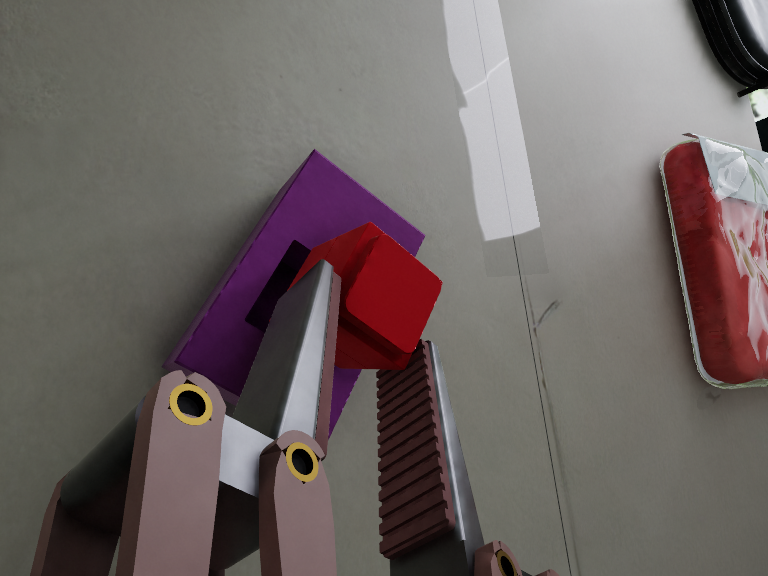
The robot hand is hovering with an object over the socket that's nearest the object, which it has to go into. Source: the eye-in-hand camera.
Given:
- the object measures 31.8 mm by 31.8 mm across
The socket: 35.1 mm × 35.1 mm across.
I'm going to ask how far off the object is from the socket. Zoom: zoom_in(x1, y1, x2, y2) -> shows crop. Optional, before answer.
zoom_in(220, 170, 490, 440)
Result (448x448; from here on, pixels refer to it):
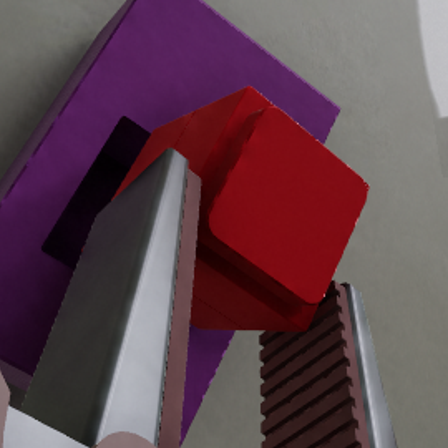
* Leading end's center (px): (177, 229)
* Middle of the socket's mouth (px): (151, 223)
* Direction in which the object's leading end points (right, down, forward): [-0.56, 0.13, 0.82]
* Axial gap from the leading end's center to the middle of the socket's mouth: 4.8 mm
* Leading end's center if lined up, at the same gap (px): (159, 219)
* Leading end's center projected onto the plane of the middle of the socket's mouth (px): (169, 232)
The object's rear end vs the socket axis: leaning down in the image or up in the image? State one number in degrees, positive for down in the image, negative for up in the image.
4
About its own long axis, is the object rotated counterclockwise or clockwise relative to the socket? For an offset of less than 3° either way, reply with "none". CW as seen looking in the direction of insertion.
none
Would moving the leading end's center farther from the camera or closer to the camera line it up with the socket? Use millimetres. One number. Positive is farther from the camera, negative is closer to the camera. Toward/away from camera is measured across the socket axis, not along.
-3.2
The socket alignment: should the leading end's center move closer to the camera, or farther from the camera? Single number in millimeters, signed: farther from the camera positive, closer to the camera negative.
-3.2
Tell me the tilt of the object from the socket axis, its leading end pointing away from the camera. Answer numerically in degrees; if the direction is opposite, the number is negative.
-3
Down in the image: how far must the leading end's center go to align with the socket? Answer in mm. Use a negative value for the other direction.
-3.3
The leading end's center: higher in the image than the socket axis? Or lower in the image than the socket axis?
Lower
